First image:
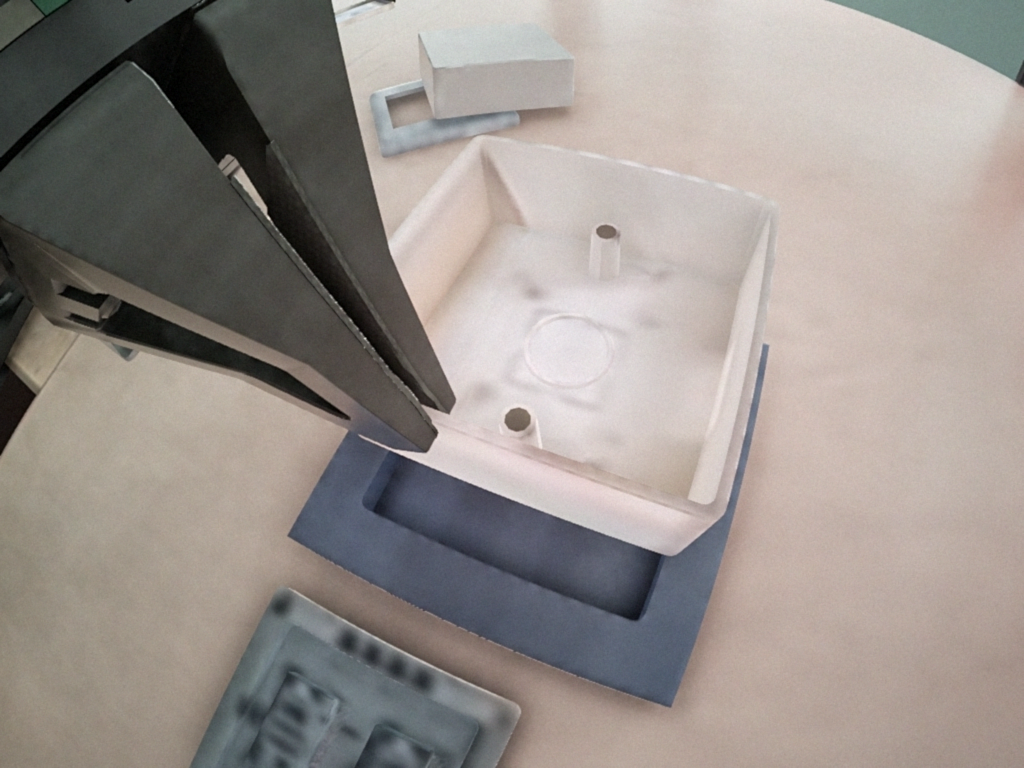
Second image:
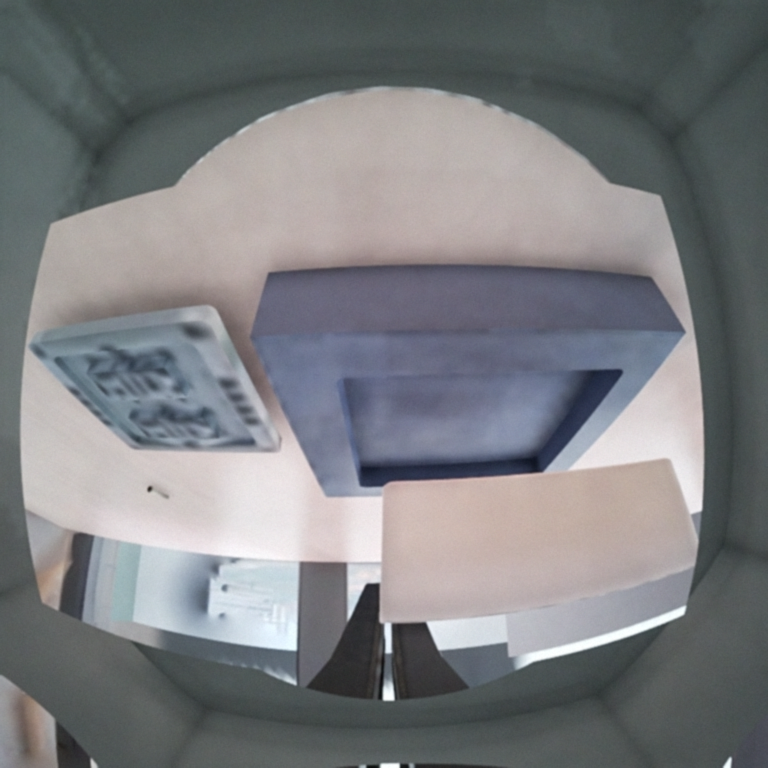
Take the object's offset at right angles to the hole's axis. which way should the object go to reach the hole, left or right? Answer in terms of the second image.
left

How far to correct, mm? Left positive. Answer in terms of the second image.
9.3 mm

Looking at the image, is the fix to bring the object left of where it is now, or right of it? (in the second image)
The fix is to bring it left.

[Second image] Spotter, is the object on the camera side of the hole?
No

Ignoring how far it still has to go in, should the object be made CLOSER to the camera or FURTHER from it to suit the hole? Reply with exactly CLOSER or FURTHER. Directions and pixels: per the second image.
CLOSER
